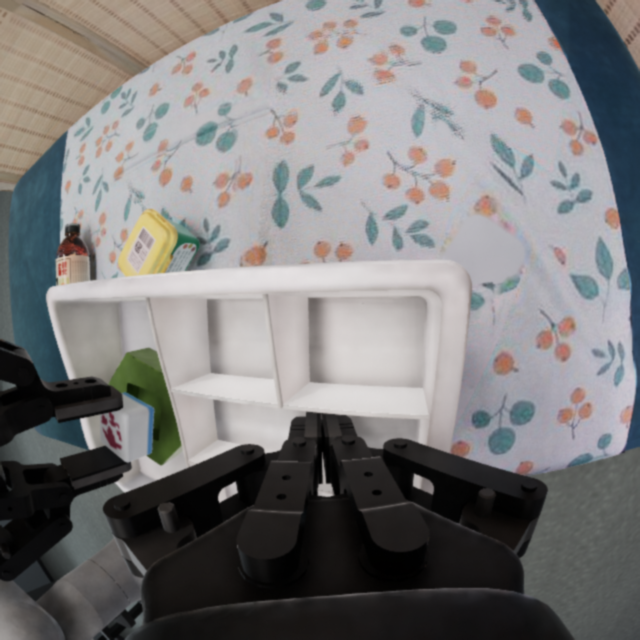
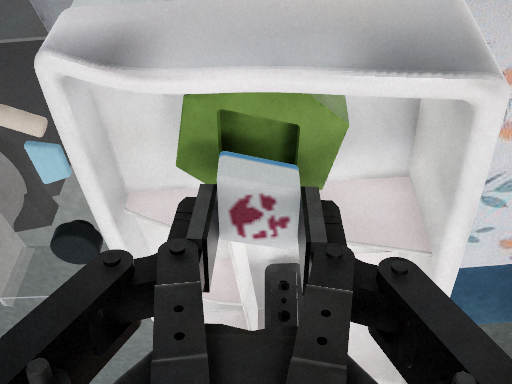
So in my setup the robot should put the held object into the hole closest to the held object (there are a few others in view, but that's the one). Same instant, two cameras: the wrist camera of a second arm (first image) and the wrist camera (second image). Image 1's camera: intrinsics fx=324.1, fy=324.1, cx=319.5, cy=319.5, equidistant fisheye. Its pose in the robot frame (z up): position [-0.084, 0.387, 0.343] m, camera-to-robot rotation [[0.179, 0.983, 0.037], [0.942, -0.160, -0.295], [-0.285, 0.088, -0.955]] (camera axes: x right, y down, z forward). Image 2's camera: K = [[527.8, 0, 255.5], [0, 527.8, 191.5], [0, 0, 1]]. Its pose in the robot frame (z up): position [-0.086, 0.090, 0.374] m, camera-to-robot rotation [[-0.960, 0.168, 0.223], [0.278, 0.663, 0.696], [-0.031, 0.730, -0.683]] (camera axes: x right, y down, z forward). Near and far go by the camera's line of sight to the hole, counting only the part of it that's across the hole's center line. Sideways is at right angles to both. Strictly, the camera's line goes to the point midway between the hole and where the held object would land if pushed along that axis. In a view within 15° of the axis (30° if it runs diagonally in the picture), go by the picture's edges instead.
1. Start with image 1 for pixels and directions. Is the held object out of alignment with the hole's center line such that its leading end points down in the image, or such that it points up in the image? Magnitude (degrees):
6° down
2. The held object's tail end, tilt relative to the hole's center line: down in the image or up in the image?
up
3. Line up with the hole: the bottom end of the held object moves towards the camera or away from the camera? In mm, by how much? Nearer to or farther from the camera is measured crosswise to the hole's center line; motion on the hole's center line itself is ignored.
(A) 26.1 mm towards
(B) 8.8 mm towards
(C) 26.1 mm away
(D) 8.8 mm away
D
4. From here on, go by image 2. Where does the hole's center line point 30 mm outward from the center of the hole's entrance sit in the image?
(256, 203)
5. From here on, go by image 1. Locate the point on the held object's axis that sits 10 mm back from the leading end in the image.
(124, 426)
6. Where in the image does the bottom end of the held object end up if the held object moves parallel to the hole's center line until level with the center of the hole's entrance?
(152, 415)
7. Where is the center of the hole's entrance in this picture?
(141, 411)
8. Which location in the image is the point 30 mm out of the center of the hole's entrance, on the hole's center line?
(104, 427)
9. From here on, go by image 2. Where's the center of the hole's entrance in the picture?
(258, 147)
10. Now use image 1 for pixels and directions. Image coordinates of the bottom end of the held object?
(138, 421)
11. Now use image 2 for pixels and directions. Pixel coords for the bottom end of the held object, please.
(259, 186)
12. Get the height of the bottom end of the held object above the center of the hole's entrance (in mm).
12.0
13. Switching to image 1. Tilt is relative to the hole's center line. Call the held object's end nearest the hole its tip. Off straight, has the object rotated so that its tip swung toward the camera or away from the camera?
Toward the camera
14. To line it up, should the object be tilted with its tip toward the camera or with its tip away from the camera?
Tilt it 7° with its tip away from the camera.
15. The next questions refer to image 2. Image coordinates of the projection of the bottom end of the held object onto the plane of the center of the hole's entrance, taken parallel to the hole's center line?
(259, 165)
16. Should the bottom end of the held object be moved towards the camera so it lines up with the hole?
yes
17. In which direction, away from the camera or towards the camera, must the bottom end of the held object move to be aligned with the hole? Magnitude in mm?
10.0 mm towards
